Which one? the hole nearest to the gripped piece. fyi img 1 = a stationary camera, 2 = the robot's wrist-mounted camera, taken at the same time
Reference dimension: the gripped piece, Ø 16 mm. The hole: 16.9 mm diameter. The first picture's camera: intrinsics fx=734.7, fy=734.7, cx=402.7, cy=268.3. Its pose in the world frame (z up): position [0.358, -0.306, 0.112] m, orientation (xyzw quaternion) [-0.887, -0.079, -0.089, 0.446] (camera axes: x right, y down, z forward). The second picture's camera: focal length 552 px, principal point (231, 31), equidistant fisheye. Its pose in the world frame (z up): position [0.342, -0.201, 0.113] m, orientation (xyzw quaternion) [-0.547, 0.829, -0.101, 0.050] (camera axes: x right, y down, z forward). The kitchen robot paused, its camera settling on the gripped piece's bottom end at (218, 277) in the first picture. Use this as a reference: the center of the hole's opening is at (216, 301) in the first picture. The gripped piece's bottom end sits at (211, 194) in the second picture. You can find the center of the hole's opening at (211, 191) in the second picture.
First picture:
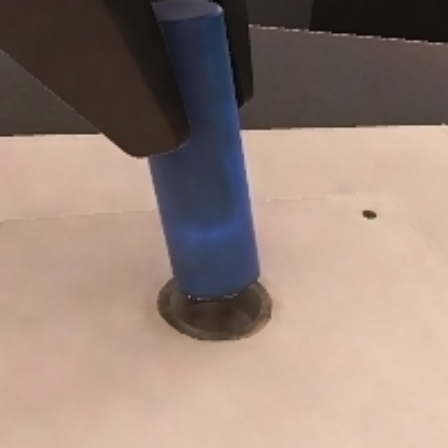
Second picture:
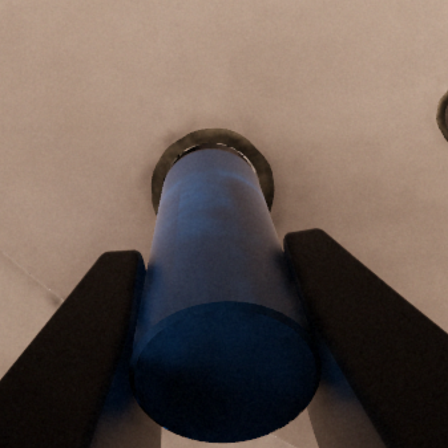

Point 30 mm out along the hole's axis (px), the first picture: (230, 169)
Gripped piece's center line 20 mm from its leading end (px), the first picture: (200, 181)
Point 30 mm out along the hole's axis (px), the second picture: (209, 206)
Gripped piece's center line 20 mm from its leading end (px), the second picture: (215, 244)
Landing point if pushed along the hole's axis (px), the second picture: (211, 191)
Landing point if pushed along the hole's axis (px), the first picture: (216, 301)

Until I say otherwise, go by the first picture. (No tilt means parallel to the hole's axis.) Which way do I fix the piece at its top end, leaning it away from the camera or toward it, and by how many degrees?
Toward the camera, 7.3°

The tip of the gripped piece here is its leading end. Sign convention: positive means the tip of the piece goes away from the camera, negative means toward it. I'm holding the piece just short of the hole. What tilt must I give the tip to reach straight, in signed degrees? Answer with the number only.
7.3

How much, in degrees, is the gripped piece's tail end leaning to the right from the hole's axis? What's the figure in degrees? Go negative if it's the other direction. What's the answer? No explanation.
-13.6

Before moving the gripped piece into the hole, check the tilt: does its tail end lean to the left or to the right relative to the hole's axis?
Left

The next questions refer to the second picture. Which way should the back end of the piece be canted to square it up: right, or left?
It should be canted left.

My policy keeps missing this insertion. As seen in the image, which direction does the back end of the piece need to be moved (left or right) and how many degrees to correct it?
Left, 1.8 degrees
